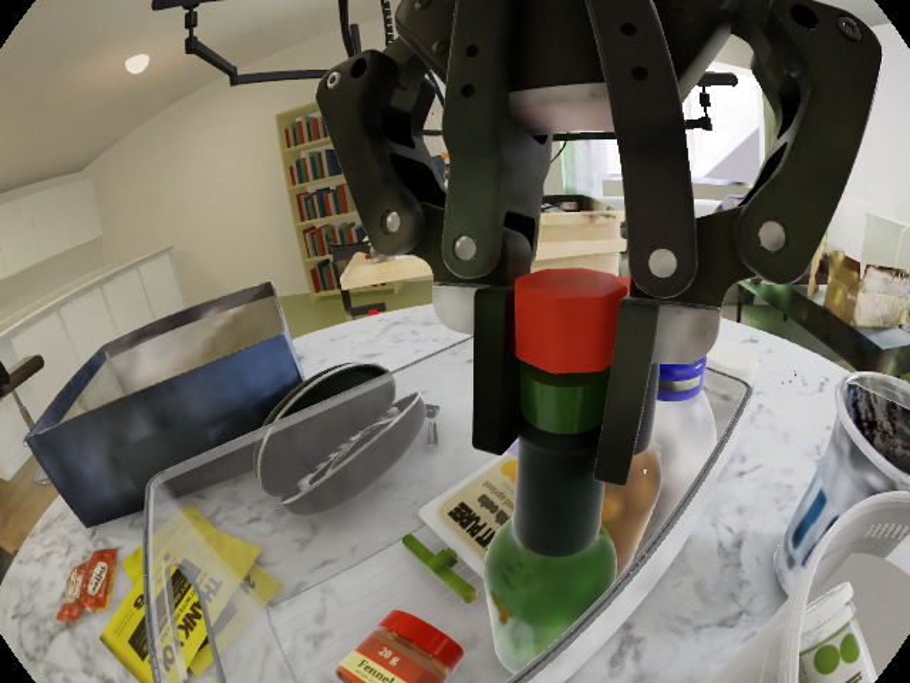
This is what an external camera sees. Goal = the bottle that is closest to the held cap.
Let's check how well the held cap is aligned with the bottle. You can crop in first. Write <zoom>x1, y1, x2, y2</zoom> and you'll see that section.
<zoom>500, 220, 680, 400</zoom>
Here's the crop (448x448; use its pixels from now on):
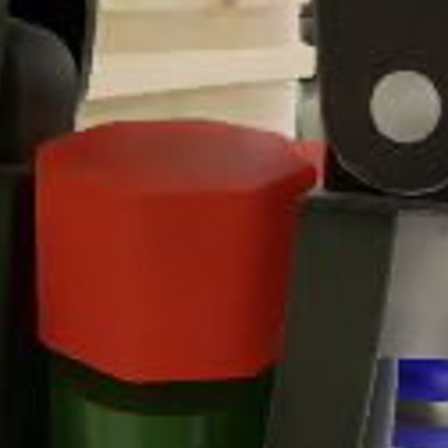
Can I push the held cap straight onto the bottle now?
No. Move the held cap 1 mm to the left and 2 mm toward the viewer. Then push it straight on.
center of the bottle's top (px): (164, 352)
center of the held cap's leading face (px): (172, 313)
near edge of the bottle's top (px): (161, 417)
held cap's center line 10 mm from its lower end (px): (173, 203)
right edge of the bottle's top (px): (279, 354)
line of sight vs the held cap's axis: 64°
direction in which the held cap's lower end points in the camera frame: [0.11, 0.90, 0.42]
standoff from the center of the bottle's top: 3 mm
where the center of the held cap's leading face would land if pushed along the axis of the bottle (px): (172, 343)
